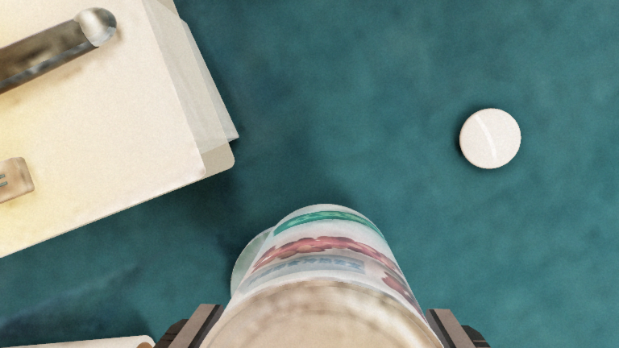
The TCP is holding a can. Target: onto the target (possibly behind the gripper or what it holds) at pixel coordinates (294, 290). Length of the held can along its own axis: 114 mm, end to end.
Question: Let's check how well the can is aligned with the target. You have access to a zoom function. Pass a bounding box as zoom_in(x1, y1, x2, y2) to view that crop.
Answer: zoom_in(170, 48, 470, 348)
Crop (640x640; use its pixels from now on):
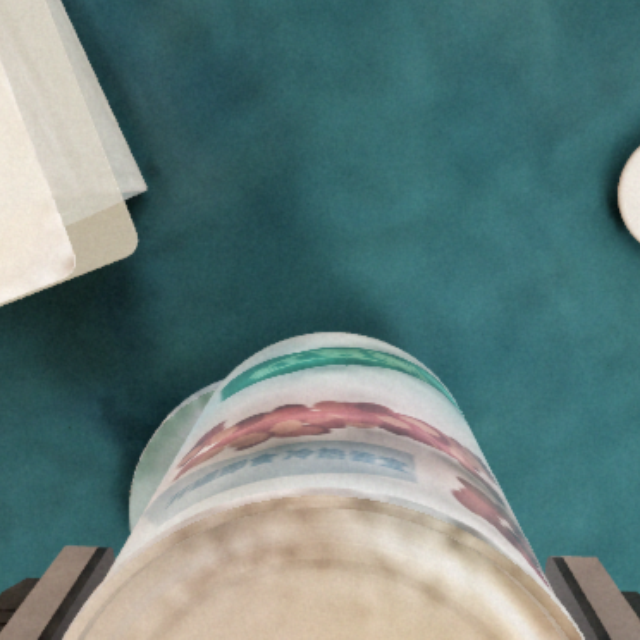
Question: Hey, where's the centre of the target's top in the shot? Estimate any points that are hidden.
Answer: (265, 516)
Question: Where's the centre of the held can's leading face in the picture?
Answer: (331, 474)
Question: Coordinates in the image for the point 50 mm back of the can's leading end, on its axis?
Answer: (331, 558)
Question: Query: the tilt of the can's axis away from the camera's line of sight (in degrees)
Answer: 17 degrees
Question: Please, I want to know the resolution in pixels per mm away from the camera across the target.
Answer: 4.0
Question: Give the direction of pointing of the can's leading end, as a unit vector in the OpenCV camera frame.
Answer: [0.04, -0.09, 1.00]
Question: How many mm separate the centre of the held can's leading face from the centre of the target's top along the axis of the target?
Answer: 11.0 mm
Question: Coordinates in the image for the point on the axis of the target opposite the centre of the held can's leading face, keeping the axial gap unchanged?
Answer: (262, 533)
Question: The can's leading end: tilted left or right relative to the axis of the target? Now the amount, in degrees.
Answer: 0 degrees
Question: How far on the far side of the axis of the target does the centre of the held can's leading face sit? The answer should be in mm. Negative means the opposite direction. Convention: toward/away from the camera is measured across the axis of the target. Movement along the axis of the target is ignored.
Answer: -15.6
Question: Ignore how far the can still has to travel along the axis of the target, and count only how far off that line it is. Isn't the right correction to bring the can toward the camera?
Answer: No
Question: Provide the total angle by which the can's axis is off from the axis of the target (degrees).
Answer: 1 degree
